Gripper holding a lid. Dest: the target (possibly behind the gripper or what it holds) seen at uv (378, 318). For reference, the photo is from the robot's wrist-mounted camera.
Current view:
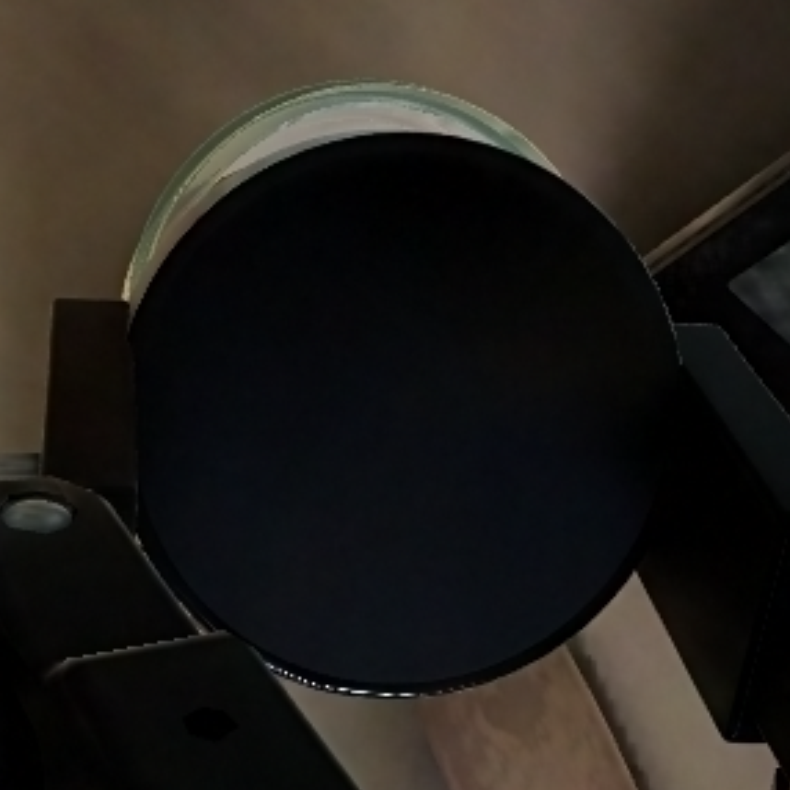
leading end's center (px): [379, 402]
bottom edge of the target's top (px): [376, 554]
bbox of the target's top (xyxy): [145, 84, 609, 549]
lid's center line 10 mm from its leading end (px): [397, 418]
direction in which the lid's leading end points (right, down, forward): [-0.03, -0.14, 0.99]

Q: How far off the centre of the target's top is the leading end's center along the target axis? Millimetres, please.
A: Hard to tell when looking along the axis: about 0 to 15 mm. A look from the side would help.
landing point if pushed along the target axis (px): [368, 399]

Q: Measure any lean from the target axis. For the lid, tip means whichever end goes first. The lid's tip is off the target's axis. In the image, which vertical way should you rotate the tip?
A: Down

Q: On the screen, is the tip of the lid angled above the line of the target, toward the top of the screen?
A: Yes

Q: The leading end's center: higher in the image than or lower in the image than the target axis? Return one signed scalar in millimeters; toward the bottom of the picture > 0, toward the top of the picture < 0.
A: 8

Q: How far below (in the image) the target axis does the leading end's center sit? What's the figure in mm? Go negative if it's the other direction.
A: 8
